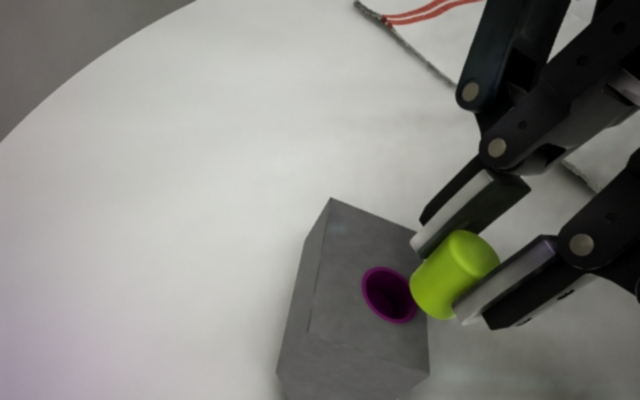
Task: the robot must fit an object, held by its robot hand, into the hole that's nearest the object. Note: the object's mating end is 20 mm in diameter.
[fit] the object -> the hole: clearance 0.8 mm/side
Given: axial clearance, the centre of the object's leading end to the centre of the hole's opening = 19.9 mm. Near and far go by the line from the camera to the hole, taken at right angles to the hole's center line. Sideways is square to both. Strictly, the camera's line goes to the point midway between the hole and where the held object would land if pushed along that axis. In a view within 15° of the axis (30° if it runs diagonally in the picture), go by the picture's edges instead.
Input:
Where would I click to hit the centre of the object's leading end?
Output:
(433, 294)
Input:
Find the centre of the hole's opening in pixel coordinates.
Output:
(389, 293)
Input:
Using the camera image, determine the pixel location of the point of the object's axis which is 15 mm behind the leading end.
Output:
(459, 270)
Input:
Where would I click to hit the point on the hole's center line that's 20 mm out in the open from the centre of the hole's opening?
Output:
(416, 265)
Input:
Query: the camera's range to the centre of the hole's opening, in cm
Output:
17.4 cm
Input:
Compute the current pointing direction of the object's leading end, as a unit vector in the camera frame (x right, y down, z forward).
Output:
[-0.39, 0.66, 0.65]
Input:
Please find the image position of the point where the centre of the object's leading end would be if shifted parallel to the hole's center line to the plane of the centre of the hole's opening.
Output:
(404, 321)
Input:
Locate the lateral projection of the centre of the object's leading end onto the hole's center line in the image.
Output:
(416, 265)
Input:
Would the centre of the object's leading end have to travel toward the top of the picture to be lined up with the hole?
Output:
Yes
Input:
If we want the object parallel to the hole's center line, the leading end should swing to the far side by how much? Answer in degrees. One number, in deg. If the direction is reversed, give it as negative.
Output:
1
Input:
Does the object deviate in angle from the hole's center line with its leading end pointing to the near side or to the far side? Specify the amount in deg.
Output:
1 degree to the near side
